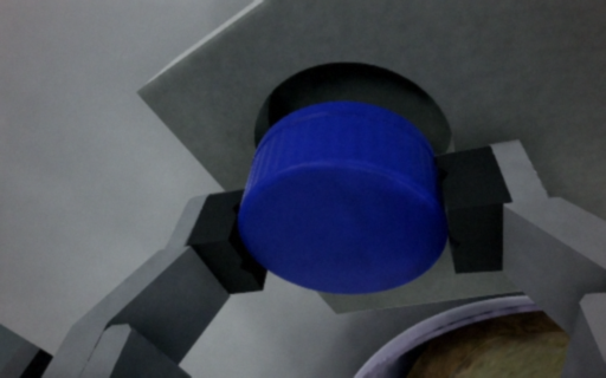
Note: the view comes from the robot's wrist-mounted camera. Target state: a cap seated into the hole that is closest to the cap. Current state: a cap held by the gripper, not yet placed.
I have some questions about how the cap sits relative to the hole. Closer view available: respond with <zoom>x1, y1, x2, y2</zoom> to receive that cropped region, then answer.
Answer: <zoom>170, 0, 530, 360</zoom>
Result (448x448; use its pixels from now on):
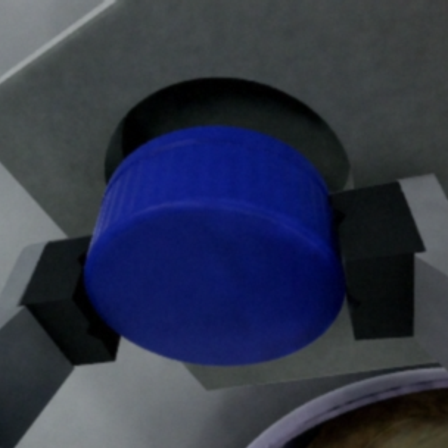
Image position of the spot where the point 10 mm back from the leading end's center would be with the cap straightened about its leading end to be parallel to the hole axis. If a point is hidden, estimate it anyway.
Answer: [204, 261]
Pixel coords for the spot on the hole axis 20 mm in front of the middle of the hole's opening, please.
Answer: [200, 272]
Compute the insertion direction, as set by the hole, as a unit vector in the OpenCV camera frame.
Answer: [0.24, -0.65, 0.72]
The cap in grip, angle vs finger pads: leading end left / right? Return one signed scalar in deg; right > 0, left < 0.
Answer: 1
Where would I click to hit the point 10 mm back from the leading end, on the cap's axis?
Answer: [211, 263]
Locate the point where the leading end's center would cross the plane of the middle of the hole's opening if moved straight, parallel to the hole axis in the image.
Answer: [218, 207]
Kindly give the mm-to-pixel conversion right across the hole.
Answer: 5.5
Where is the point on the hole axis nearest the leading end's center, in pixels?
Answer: [217, 211]
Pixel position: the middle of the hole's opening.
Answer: [221, 195]
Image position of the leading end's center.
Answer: [214, 223]
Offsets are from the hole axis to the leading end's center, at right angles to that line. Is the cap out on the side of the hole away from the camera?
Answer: Yes
